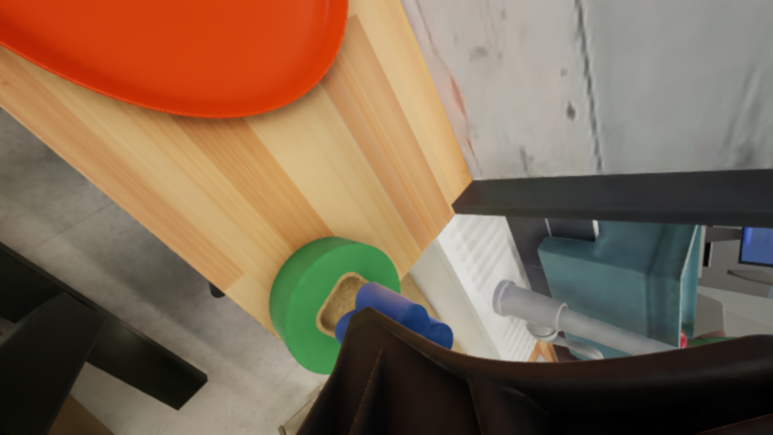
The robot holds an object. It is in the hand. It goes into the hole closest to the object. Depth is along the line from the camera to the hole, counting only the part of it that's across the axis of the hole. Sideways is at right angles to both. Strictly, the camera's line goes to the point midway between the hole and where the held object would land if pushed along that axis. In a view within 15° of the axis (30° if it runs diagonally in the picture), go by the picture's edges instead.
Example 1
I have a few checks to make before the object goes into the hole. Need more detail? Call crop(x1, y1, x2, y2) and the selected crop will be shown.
crop(240, 210, 420, 390)
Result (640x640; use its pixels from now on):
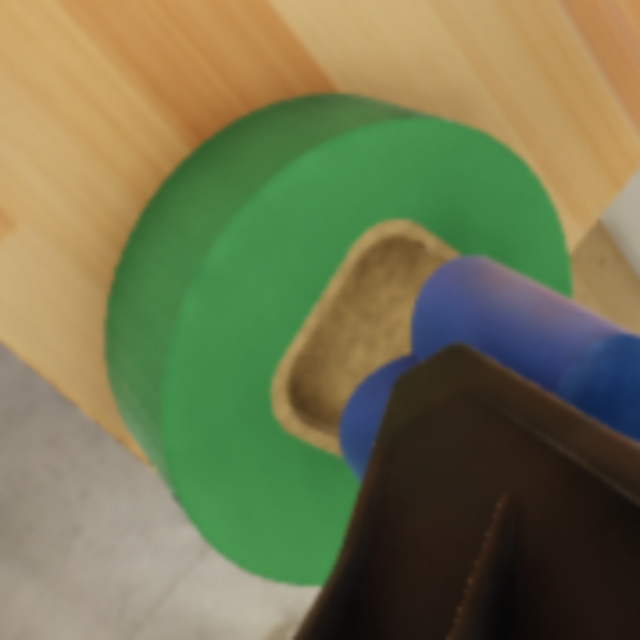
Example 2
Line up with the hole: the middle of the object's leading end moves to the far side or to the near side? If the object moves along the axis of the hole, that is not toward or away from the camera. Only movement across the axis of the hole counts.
far side
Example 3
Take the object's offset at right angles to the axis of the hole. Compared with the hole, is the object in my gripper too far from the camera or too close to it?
It's too close to the camera.
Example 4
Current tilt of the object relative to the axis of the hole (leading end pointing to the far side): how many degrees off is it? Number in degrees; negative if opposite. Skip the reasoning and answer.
8.4
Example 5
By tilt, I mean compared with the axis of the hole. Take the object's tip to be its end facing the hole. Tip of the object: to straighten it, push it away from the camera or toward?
Toward
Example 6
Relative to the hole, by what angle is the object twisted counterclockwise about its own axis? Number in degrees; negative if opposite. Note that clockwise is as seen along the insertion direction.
-1.7
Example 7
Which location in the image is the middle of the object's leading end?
(473, 394)
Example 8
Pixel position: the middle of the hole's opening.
(398, 349)
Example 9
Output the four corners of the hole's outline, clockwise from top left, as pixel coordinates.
(384, 216), (509, 302), (411, 476), (266, 405)
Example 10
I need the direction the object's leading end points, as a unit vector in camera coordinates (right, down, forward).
[-0.50, -0.03, 0.87]
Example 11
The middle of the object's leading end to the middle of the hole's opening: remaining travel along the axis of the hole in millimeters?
36.4 mm
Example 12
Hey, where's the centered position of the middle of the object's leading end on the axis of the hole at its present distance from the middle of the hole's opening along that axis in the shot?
(514, 429)
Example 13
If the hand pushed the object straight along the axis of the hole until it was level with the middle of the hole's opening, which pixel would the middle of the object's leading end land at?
(360, 317)
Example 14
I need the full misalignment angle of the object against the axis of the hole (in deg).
8.8
